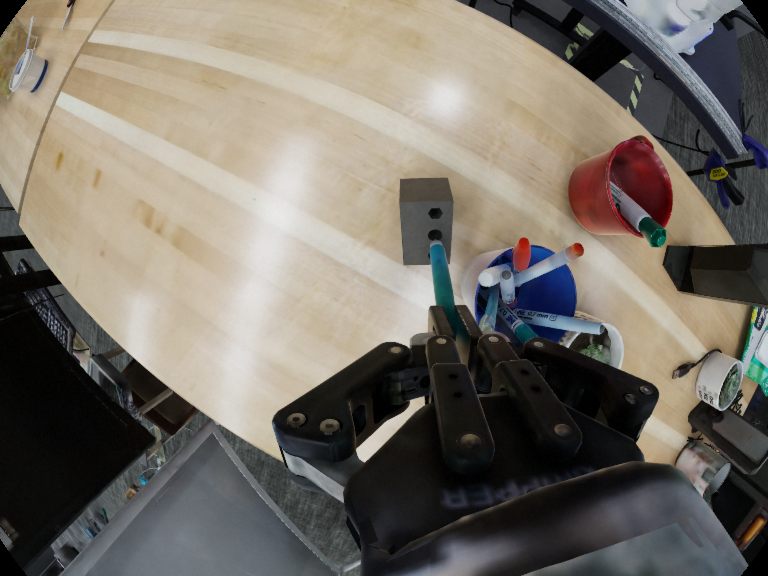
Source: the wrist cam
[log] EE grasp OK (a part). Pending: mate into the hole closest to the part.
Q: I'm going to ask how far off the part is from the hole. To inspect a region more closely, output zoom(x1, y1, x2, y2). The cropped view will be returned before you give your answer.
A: zoom(380, 200, 480, 300)
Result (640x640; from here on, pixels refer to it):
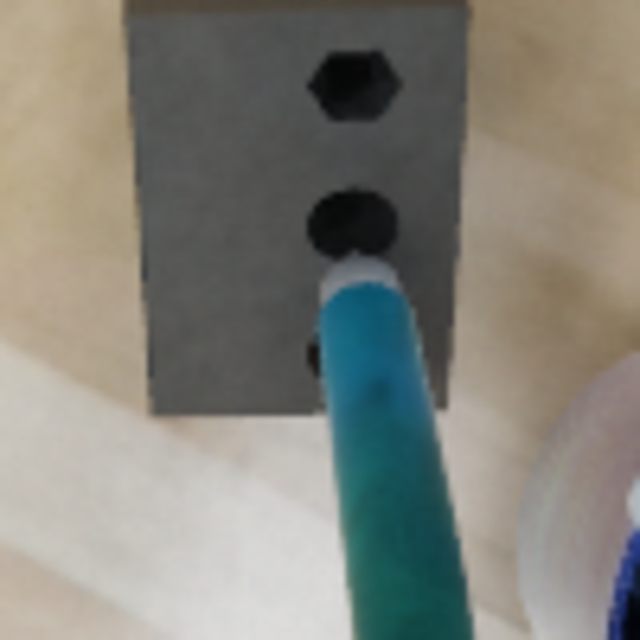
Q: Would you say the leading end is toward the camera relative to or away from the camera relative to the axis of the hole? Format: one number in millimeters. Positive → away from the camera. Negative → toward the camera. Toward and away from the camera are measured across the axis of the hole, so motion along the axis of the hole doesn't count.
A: 3.2
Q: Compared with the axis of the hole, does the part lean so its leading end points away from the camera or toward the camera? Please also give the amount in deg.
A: away, 7°
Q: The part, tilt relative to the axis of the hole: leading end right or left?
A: left
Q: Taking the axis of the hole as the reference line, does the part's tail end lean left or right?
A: right
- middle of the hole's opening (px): x=353, y=226
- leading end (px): x=354, y=254
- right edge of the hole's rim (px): x=400, y=221
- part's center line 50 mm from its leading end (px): x=397, y=523
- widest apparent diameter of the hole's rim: 93 px
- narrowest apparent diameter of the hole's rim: 74 px
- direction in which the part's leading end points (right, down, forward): [0.05, -0.63, 0.78]
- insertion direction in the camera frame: [0.06, -0.72, 0.69]
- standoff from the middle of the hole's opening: 1.0 mm
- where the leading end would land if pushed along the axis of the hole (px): x=354, y=249
